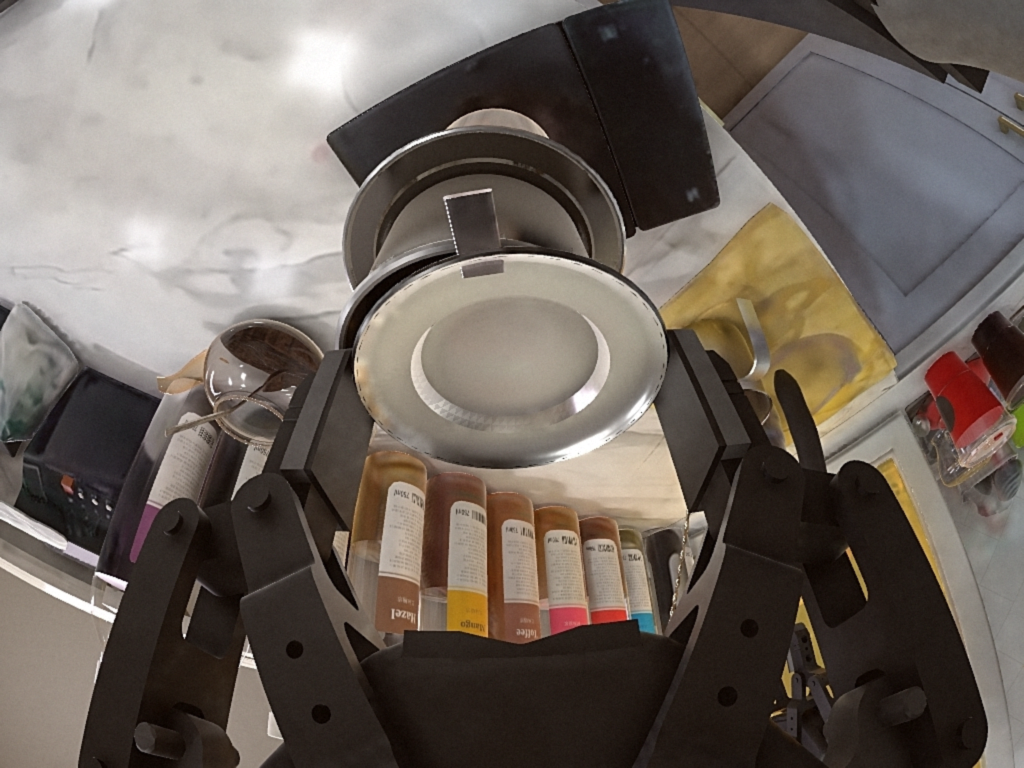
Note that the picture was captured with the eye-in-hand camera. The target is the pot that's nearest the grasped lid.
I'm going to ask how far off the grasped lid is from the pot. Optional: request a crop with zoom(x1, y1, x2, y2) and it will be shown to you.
zoom(270, 0, 830, 560)
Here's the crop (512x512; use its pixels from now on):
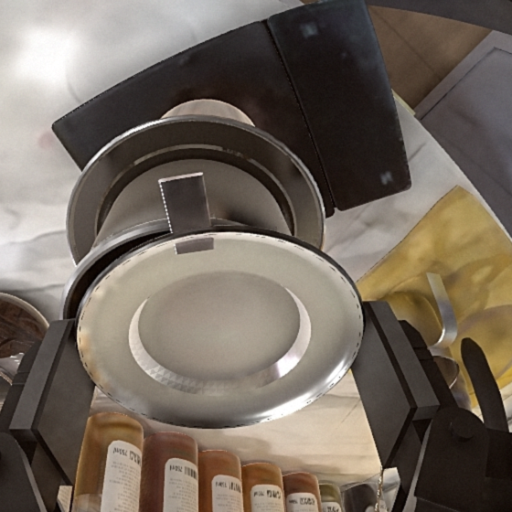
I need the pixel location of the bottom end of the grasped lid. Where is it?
(219, 326)
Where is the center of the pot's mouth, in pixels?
(193, 340)
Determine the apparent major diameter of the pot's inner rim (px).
253 px
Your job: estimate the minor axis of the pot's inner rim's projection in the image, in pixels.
179 px
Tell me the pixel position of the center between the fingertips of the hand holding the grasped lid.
(220, 333)
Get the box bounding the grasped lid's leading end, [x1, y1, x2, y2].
[135, 258, 302, 377]
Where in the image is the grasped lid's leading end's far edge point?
(218, 377)
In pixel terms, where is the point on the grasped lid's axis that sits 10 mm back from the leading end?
(220, 356)
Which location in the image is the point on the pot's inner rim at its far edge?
(197, 410)
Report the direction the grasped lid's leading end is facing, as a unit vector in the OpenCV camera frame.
[-0.04, -0.76, 0.65]
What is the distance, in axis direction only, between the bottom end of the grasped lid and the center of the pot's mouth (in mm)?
1.0 mm
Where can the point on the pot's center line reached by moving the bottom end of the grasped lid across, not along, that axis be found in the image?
(193, 342)
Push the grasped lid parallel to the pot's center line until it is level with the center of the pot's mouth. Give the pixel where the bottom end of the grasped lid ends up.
(219, 324)
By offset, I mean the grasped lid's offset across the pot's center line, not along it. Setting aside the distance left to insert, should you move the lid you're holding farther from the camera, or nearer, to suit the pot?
Farther
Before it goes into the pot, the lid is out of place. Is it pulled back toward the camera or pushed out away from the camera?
Pulled back
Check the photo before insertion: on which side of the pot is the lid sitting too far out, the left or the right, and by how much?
The right, 6.9 mm
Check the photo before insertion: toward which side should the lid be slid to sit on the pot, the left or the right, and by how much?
The left, 6.9 mm
